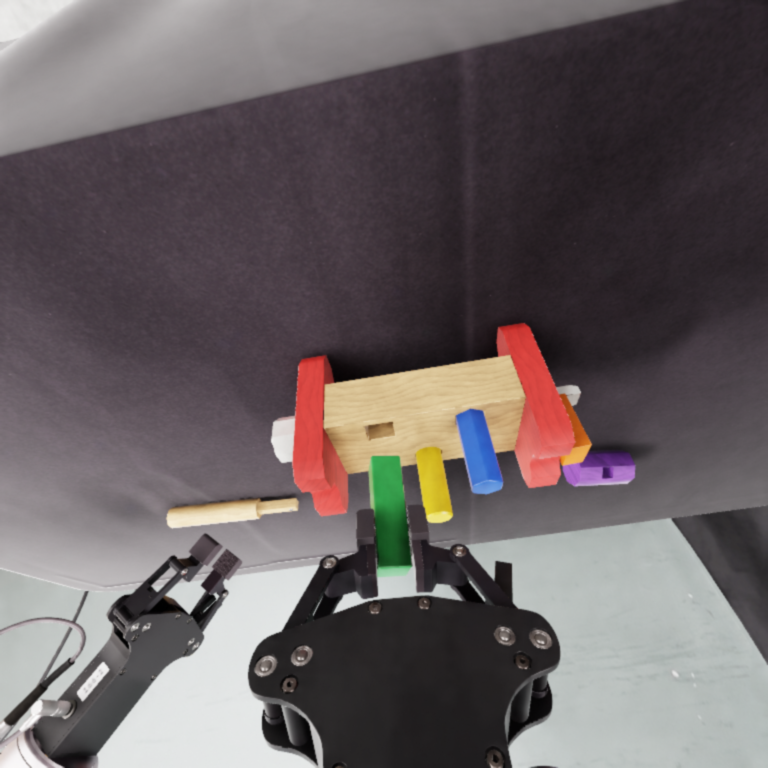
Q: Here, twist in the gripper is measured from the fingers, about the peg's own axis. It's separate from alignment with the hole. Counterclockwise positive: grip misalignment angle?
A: -9°
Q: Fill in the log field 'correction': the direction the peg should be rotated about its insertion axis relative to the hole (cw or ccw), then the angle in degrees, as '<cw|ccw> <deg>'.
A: ccw 16
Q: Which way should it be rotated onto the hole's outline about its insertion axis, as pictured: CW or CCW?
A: CCW
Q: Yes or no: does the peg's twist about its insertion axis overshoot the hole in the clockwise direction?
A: Yes
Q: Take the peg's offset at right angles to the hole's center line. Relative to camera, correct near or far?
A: Far
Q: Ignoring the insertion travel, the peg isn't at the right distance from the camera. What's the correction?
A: Move it farther from the camera.
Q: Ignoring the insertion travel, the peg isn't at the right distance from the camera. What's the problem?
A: It's too close to the camera.
